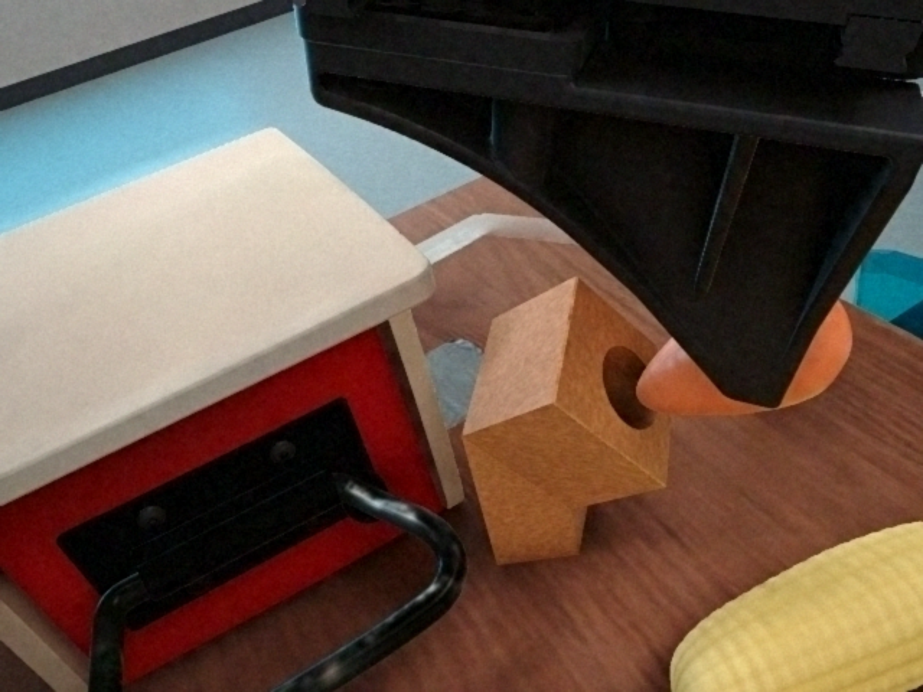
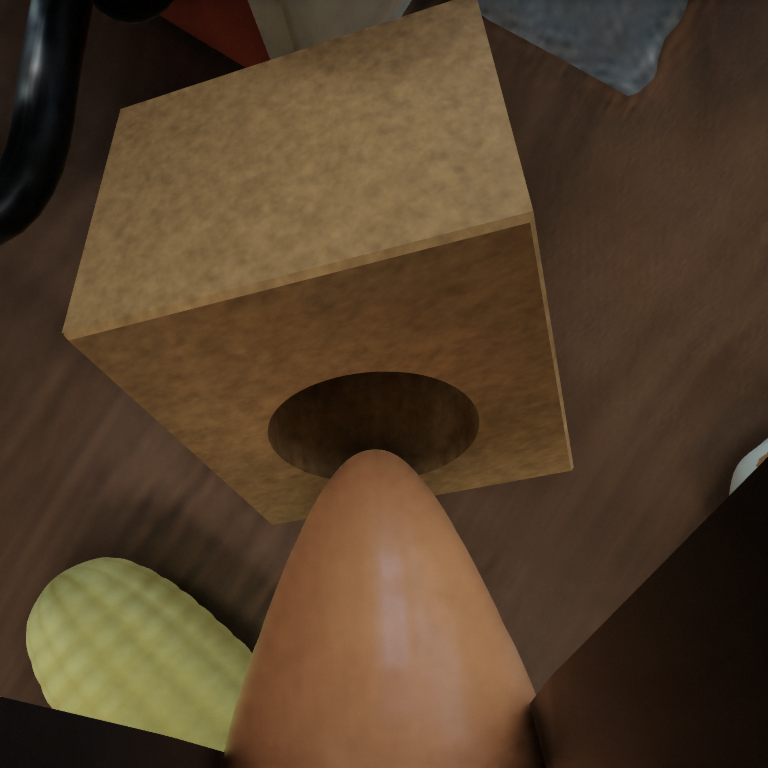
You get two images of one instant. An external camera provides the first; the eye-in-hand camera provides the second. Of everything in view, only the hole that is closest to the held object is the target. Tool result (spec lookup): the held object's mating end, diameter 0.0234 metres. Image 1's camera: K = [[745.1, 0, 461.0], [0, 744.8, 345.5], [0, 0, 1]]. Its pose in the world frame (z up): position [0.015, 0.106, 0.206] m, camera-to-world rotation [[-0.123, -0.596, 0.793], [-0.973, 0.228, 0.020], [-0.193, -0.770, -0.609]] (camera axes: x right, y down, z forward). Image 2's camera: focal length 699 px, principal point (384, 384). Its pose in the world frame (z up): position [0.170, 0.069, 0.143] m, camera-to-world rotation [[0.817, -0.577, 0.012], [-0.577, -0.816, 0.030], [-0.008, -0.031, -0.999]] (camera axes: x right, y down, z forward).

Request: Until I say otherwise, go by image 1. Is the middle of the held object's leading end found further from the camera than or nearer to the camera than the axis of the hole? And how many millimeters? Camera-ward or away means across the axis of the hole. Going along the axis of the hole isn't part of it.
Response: 2 mm further
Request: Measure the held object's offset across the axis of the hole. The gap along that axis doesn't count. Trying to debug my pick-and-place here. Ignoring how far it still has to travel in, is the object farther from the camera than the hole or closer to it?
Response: Farther
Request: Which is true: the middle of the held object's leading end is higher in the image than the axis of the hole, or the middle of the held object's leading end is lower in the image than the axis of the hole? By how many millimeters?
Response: 4 mm lower
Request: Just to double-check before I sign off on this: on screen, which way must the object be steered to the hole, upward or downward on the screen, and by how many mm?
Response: Upward, 4 mm
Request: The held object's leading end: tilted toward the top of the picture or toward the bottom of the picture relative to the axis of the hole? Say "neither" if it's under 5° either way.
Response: neither
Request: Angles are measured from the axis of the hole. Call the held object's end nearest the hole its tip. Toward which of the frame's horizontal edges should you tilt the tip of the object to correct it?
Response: Toward the top edge
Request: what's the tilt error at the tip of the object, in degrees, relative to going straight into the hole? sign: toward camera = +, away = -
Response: -2°
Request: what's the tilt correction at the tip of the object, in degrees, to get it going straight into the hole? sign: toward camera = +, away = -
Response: +2°
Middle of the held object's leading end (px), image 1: (640, 396)
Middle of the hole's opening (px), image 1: (630, 387)
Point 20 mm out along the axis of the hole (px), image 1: (692, 365)
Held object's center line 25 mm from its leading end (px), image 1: (716, 365)
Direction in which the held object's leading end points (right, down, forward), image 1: [-0.60, 0.37, 0.71]
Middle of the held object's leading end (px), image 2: (373, 456)
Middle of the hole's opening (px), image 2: (375, 433)
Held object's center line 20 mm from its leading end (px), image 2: (382, 622)
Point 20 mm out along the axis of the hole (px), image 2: (385, 607)
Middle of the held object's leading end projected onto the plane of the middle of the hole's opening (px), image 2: (373, 450)
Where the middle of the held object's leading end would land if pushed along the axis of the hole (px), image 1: (638, 397)
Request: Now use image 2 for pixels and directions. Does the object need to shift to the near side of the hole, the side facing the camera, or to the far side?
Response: near
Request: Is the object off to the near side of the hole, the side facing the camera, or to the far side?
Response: far
